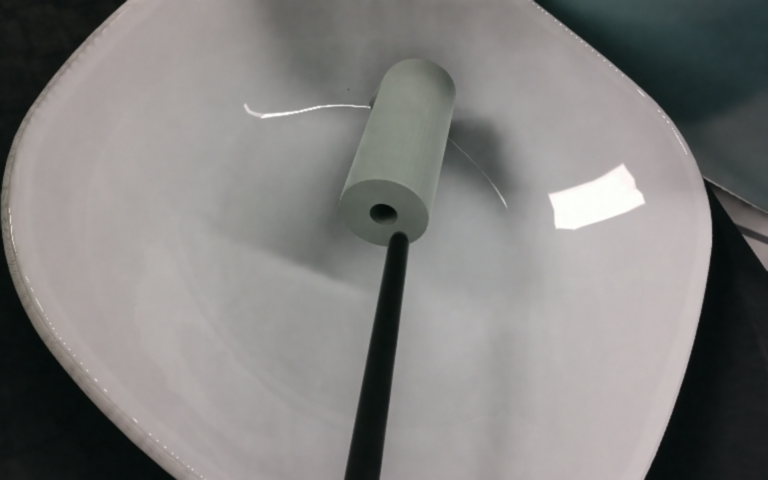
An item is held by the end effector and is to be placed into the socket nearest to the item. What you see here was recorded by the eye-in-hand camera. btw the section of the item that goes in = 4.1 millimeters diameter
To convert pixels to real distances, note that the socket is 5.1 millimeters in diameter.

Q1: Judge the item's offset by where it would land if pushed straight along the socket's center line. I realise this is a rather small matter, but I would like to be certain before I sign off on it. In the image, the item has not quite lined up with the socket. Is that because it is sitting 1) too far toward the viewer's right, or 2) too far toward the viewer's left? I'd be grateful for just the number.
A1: 1
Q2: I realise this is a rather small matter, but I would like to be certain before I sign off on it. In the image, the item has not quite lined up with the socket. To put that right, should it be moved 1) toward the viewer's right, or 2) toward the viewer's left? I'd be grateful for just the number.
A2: 2
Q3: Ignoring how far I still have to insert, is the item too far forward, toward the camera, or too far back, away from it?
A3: It's too far back.
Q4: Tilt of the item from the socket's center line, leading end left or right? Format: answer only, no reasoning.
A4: Left
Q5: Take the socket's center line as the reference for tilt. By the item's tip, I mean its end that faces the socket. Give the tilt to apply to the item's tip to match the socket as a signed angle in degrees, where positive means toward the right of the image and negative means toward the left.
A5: +4°
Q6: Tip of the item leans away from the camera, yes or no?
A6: Yes
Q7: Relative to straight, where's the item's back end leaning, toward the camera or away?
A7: It's leaning toward the camera.
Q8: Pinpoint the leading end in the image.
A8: [400, 235]
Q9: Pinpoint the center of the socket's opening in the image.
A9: [383, 214]
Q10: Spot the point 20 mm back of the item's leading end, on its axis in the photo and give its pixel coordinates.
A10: [386, 322]
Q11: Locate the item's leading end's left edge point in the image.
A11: [390, 233]
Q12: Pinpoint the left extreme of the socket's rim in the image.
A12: [369, 210]
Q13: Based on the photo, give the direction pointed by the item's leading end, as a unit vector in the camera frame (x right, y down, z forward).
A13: [0.13, -0.69, 0.71]
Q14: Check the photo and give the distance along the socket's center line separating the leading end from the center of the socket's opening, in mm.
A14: 2.8
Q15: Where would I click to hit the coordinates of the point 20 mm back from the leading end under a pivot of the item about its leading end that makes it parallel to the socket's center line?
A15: [378, 323]
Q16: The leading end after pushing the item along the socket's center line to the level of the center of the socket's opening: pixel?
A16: [403, 225]
